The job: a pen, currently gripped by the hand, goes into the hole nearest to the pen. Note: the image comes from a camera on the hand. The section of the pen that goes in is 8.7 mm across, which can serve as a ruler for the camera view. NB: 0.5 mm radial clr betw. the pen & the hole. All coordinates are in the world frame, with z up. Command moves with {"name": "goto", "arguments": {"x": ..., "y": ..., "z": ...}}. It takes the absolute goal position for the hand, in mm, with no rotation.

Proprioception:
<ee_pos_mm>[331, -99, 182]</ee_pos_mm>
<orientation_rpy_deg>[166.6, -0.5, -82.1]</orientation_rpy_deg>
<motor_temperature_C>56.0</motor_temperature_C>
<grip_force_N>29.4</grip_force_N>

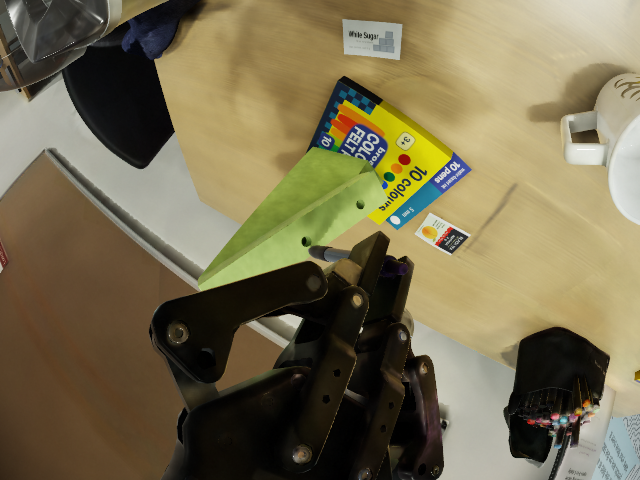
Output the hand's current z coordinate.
182
